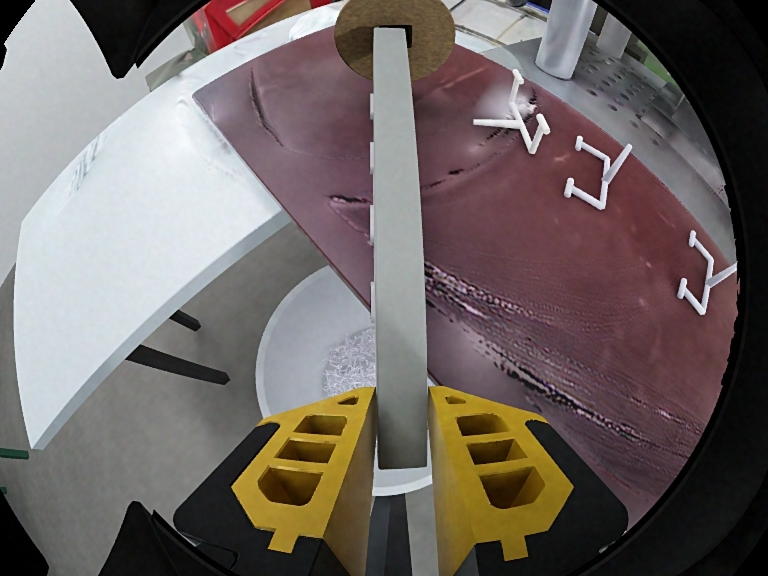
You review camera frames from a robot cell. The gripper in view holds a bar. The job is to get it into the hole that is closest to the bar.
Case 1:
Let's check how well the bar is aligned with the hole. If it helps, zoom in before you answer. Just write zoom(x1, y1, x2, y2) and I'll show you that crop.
zoom(340, 0, 450, 110)
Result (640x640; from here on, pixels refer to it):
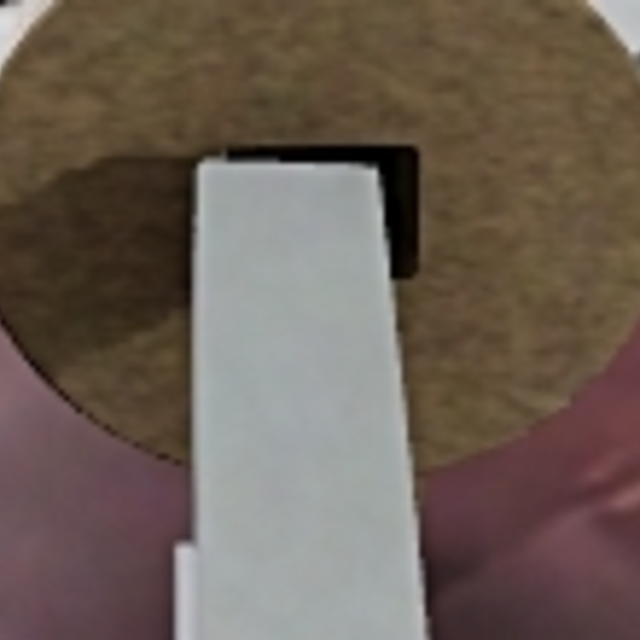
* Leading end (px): (284,212)
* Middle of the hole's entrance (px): (321,213)
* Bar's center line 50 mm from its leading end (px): (302,599)
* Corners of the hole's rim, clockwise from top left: (220,148), (420,145), (417,279), (228,282)
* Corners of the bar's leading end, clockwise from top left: (197,157), (379,163), (365,267), (193,262)
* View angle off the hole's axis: 22 degrees
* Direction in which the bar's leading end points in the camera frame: [-0.02, -0.99, 0.16]
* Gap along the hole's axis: 8.0 mm
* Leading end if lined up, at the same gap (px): (325,244)
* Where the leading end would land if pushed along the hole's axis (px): (281,183)
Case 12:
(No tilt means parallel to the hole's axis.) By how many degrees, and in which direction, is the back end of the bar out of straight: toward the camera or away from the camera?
13°, away from the camera
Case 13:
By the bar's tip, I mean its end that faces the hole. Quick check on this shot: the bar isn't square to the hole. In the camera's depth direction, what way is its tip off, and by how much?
Toward the camera, 13°
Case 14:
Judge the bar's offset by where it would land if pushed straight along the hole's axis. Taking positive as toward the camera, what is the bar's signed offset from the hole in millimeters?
+3.6 mm
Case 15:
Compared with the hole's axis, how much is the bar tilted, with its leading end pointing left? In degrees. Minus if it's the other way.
-1
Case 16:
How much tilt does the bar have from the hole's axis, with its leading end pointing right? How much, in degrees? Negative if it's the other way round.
1
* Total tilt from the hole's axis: 13 degrees
